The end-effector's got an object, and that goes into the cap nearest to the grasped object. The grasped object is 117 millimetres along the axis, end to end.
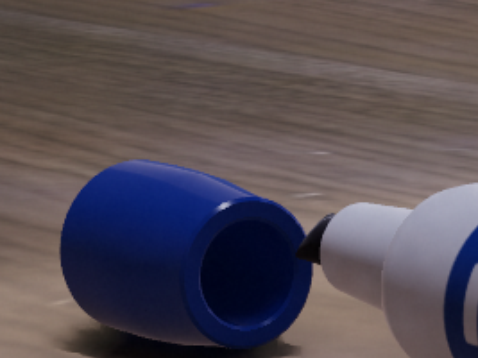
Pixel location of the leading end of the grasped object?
(302, 241)
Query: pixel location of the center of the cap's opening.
(248, 273)
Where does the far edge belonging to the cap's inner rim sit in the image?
(293, 284)
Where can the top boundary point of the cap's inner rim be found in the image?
(261, 221)
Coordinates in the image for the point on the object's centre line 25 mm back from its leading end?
(450, 286)
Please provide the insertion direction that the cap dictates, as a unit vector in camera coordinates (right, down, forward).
[-0.54, -0.13, 0.83]
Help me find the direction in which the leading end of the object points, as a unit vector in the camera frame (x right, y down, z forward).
[-0.56, -0.18, 0.81]
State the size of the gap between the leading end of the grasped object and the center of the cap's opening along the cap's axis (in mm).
11.4 mm
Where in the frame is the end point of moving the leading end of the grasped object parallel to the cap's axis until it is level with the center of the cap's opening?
(243, 228)
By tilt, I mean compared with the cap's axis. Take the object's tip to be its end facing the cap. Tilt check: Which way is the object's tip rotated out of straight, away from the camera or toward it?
The tip is rotated 2° toward the camera.
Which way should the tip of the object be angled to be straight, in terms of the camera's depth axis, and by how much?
Away from the camera, 2°
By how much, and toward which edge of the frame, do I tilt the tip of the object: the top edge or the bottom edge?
2° toward the bottom edge
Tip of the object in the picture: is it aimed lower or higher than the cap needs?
higher
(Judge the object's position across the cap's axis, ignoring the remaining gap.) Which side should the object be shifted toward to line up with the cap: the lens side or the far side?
the far side
